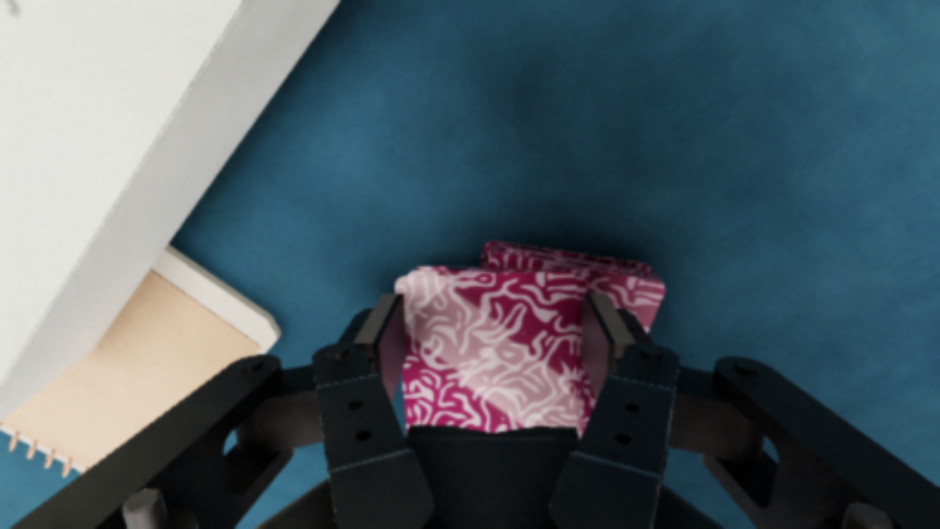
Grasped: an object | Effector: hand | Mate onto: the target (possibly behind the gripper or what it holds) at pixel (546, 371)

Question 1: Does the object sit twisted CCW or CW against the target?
It sits twisted 10° CCW.
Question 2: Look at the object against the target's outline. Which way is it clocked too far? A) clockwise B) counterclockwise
B
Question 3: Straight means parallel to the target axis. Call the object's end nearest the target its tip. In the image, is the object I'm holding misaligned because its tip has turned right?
No
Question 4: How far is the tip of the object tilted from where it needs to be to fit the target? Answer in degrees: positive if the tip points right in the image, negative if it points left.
-3°
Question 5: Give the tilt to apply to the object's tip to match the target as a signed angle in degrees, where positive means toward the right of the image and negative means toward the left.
+3°
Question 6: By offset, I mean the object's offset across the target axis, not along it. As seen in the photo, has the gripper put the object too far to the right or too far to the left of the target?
It has put it too far to the left.
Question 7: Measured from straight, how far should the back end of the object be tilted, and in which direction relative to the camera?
15°, away from the camera
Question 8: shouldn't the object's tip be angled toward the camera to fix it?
yes
